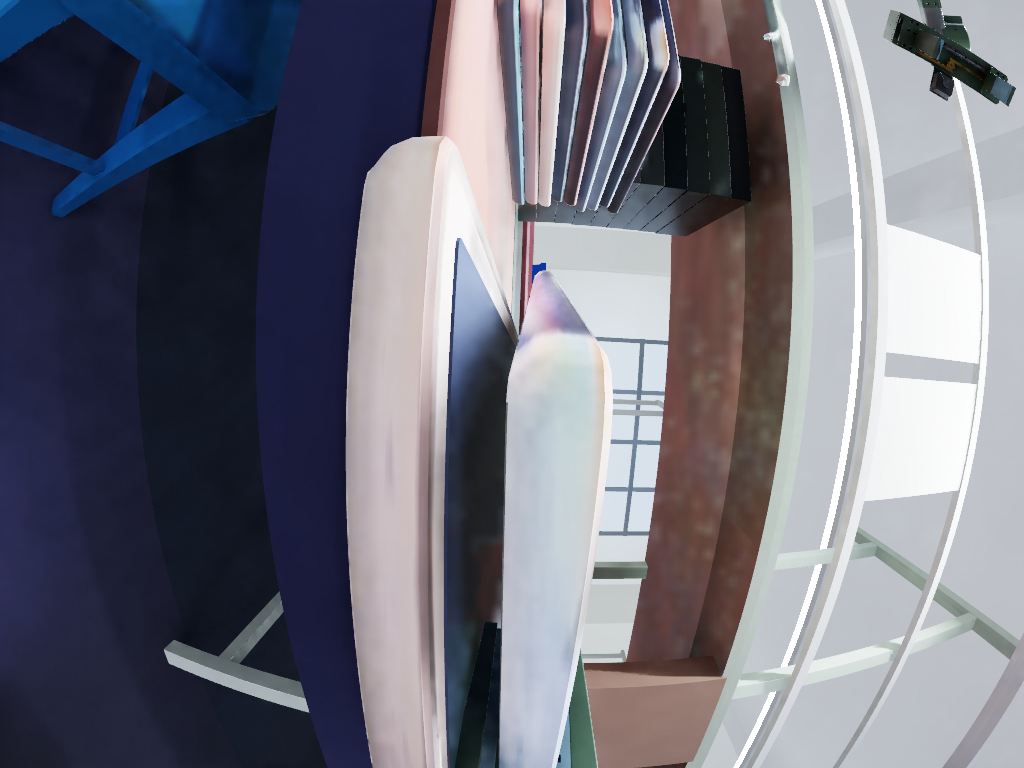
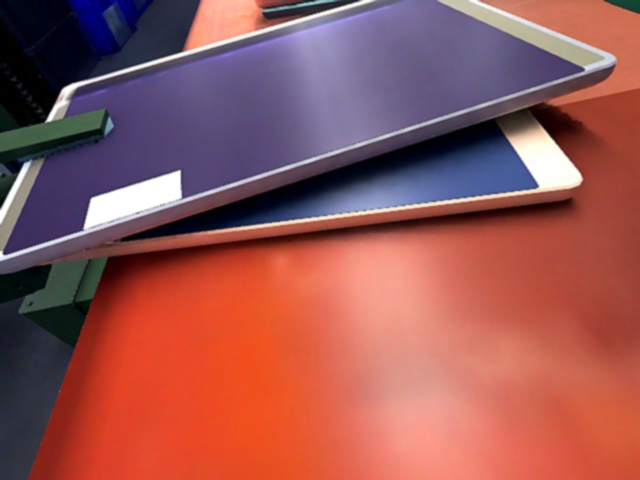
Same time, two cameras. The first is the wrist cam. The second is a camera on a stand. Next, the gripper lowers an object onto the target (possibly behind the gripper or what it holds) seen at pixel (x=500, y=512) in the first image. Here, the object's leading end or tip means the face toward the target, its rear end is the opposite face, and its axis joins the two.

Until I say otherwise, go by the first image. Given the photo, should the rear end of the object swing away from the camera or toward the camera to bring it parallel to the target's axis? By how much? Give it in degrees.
0°
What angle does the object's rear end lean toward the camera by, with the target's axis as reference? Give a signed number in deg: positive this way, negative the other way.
0
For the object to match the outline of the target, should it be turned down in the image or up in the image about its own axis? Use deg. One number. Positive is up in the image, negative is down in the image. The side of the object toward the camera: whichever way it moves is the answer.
15
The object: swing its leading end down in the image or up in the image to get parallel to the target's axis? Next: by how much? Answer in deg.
0°
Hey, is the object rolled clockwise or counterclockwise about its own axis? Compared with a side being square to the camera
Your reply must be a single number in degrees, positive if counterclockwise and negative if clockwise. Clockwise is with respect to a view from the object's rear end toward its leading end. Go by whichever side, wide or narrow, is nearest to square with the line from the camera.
28
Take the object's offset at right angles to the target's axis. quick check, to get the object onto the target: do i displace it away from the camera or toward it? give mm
toward the camera, 10.9 mm
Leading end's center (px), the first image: (523, 481)
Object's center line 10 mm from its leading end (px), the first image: (545, 482)
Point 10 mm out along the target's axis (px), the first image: (523, 513)
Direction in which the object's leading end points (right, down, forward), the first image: [-1.00, -0.04, 0.05]
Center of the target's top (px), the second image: (262, 121)
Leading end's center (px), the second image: (282, 94)
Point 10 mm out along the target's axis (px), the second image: (257, 106)
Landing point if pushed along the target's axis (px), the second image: (285, 108)
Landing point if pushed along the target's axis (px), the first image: (503, 480)
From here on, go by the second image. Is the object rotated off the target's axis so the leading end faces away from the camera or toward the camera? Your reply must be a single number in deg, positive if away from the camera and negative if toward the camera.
0
